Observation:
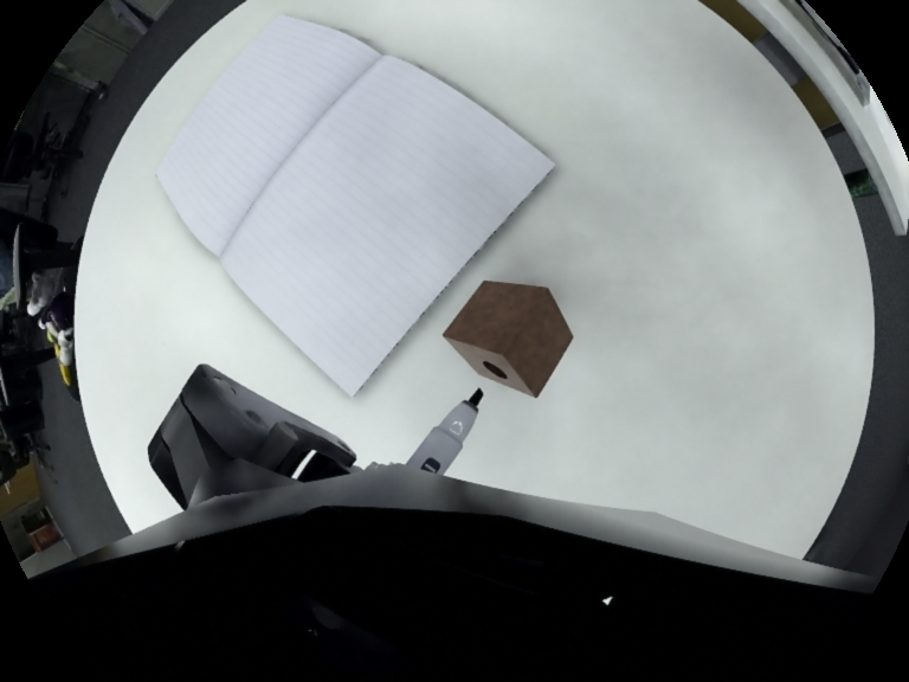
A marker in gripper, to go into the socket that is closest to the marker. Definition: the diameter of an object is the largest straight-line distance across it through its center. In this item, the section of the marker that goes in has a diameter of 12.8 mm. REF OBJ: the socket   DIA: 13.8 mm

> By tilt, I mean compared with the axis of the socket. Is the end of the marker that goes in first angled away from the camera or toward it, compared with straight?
away
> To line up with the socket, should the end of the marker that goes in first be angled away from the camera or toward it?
toward
